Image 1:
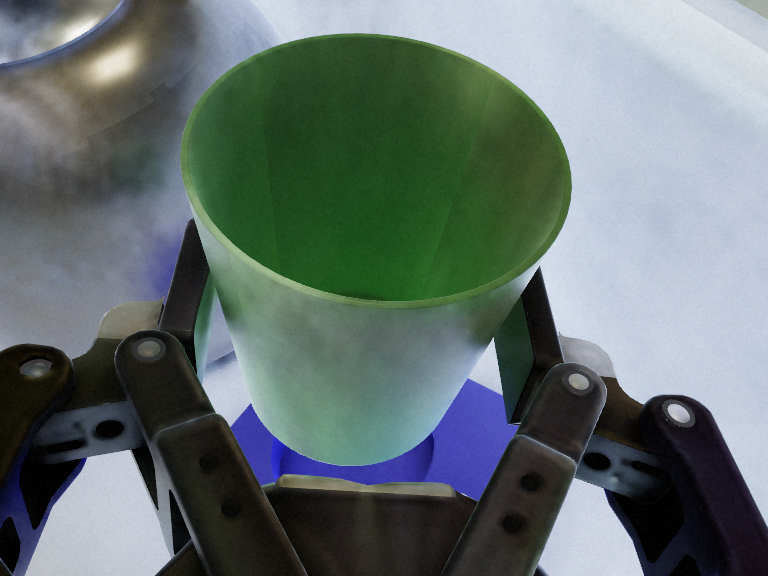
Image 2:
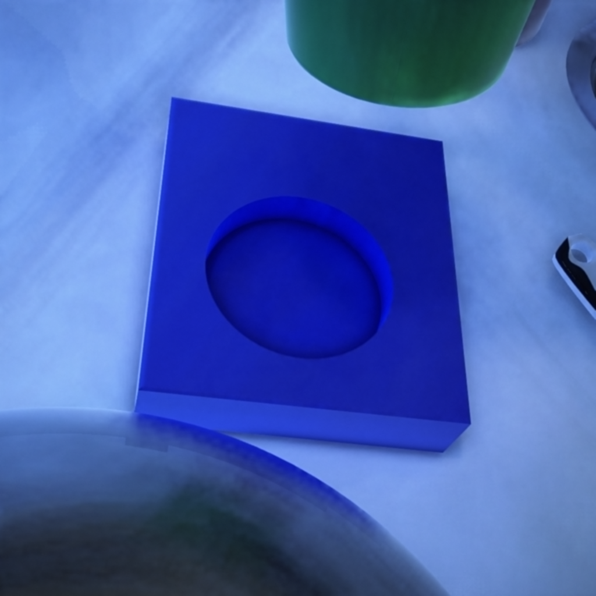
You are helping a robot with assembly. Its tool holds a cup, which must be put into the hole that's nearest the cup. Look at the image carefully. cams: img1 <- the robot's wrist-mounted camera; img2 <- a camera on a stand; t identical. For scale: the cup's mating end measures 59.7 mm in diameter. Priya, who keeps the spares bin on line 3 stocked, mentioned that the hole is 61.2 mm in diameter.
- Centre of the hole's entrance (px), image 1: x=351, y=446
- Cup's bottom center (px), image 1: x=349, y=374
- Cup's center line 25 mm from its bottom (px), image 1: x=356, y=323
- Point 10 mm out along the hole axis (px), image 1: x=346, y=433
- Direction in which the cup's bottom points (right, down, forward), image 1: [-0.11, 0.61, 0.78]
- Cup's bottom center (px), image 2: x=395, y=49
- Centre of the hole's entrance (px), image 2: x=301, y=273
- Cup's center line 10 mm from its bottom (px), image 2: x=401, y=14
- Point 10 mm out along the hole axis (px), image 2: x=308, y=255
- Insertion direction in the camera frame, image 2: [-0.22, 0.51, 0.83]
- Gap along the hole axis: 77.1 mm
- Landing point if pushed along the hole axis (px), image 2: x=322, y=221
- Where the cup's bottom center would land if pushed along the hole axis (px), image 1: x=388, y=490
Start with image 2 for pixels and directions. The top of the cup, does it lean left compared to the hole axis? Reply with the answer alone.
Yes
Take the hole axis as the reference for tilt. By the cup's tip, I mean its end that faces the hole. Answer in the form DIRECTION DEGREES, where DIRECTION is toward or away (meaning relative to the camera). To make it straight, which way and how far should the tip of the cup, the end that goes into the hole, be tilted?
away 9
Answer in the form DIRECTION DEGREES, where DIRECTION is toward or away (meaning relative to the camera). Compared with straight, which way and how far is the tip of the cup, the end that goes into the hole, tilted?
toward 9
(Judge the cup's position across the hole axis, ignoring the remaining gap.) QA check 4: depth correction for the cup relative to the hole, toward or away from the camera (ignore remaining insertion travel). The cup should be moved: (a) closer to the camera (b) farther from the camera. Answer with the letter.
a
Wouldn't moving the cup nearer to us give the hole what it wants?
Yes
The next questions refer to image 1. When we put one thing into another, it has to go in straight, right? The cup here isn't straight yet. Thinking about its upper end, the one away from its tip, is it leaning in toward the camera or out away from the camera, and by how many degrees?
In toward the camera, 5 degrees.
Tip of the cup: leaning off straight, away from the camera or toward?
Away
